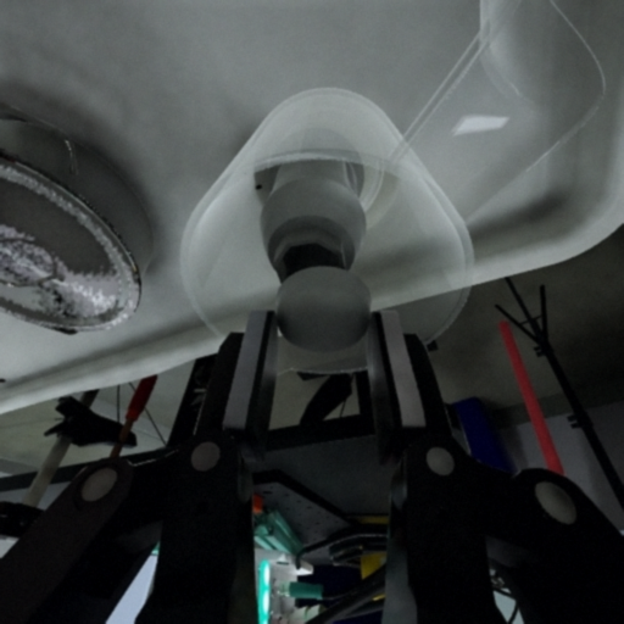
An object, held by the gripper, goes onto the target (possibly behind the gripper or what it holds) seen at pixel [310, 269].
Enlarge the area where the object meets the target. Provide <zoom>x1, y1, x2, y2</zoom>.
<zoom>260, 190, 420, 350</zoom>
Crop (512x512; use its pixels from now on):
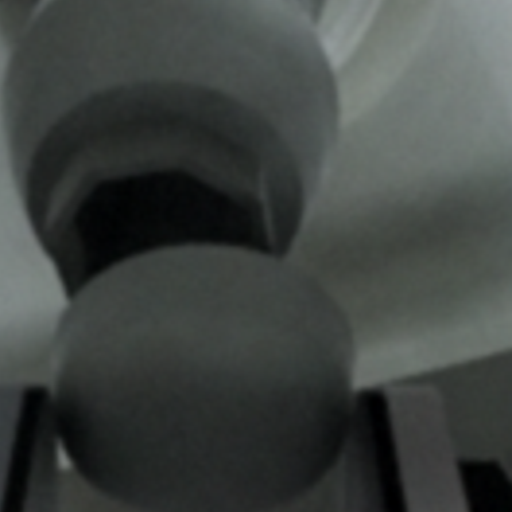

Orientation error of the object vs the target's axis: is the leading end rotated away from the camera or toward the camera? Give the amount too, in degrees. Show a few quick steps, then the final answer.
If it were straight, the object would be seen about 45° from end-on
It's seen about 44° from end-on
Its tail end leans 45 - 44 = 1° toward the camera, so its leading end points away from the camera
=> Away, 1 degree

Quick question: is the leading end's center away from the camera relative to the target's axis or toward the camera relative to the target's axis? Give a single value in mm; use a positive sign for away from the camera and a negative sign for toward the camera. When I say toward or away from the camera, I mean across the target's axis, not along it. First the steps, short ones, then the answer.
Leading end at (202, 367), target at (160, 254)
Gap along the axis ≈ 10.9 mm
Pushed straight on, it lands at (203, 294)
Its miss has a component of 38.2 px away from the camera
Scale that way ≈ 7.5 px/mm
Offset = 38.2 / 7.5 = 5.1 mm
=> +5.1

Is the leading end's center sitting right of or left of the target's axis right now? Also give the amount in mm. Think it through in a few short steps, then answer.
Leading end at (202, 367), target at (160, 254)
Gap along the axis ≈ 10.9 mm
Pushed straight on, it lands at (203, 294)
Its miss has a component of 44.5 px right
Scale that way ≈ 9.61 px/mm
Offset = 44.5 / 9.61 = 4.6 mm
=> Right, 4.6 mm
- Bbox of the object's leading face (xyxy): [52, 244, 355, 467]
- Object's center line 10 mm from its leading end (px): (201, 443)
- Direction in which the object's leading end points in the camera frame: [0.03, -0.71, 0.71]
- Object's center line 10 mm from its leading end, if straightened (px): (201, 444)
